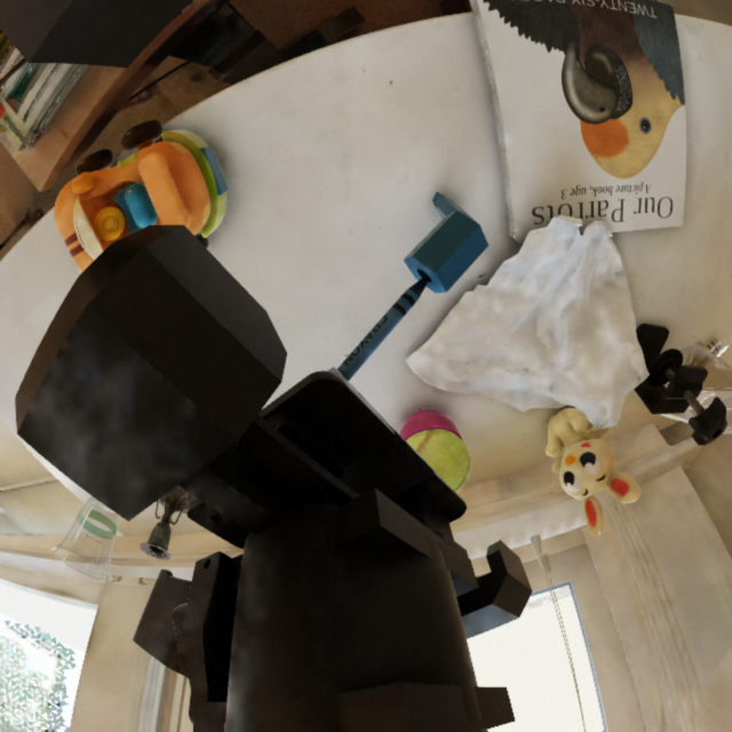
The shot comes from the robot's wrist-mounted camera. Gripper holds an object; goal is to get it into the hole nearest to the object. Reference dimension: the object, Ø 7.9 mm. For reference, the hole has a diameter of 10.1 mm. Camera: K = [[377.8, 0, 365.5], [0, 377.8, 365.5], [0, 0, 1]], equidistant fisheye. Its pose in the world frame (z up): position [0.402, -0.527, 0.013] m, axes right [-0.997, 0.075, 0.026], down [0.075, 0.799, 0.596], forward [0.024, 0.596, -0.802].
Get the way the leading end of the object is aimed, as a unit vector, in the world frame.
[-0.68, -0.41, -0.61]
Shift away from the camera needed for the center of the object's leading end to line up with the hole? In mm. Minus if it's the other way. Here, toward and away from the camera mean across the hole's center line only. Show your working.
Leading end at x=426, y=278, hole at x=424, y=275
Gap along the axis ≈ 0.4 mm
Pushed straight in, it lands at x=426, y=278
Its miss has a component of 0.1 px further from the camera
Scale that way ≈ 0.59 px/mm
Offset = 0.1 / 0.59 = 0.2 mm
=> -0.2
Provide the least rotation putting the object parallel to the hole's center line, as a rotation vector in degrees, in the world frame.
[-8, 8, 3]
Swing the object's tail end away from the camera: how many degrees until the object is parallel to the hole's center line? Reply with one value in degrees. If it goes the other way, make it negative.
11
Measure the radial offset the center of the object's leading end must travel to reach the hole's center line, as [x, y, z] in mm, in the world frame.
[1.3, -1.3, -0.6]
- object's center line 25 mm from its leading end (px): x=397, y=311
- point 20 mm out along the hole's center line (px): x=399, y=302
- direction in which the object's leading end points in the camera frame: [0.63, -0.74, 0.23]
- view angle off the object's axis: 61 deg
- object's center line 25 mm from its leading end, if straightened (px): x=394, y=313
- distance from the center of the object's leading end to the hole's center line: 1.9 mm
